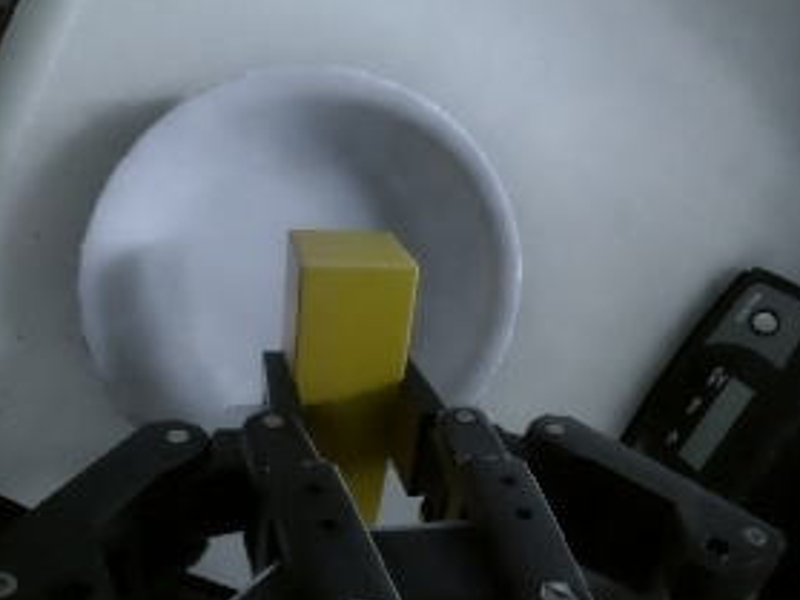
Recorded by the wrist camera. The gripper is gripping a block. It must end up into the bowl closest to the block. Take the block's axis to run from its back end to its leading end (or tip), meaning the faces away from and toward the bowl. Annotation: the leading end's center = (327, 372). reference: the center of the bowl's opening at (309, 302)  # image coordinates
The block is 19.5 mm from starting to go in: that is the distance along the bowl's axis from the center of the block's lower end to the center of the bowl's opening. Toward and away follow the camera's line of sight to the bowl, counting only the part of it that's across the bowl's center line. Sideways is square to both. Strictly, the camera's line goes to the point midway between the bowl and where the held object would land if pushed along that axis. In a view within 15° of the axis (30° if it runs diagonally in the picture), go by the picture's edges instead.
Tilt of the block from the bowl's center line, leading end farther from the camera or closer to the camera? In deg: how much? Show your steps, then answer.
Leading end at (327, 372)
20 mm back along its center line: (340, 410)
If it were straight, that would be at (339, 407)
The difference has a component of 3.1 px farther from the camera
At about 3.42 px/mm, that's 3.1 / 3.42 = 0.9 mm
Its back end leans asin(0.9 / 20) = 3° that way, so its leading end points closer to the camera
Final answer: 3° closer
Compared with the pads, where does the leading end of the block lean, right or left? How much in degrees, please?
1° left
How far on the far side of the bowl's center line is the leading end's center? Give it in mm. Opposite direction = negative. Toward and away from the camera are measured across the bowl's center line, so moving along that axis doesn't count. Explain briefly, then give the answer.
Leading end at (327, 372), bowl at (309, 302)
Gap along the axis ≈ 19.5 mm
Pushed straight in, it lands at (316, 344)
Its miss has a component of 40.9 px farther from the camera
Scale that way ≈ 3.07 px/mm
Offset = 40.9 / 3.07 = 13.3 mm
Final answer: 13.3
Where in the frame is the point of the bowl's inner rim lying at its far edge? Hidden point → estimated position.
(370, 468)
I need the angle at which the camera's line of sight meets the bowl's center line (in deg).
22
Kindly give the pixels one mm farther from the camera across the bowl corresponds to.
3.2
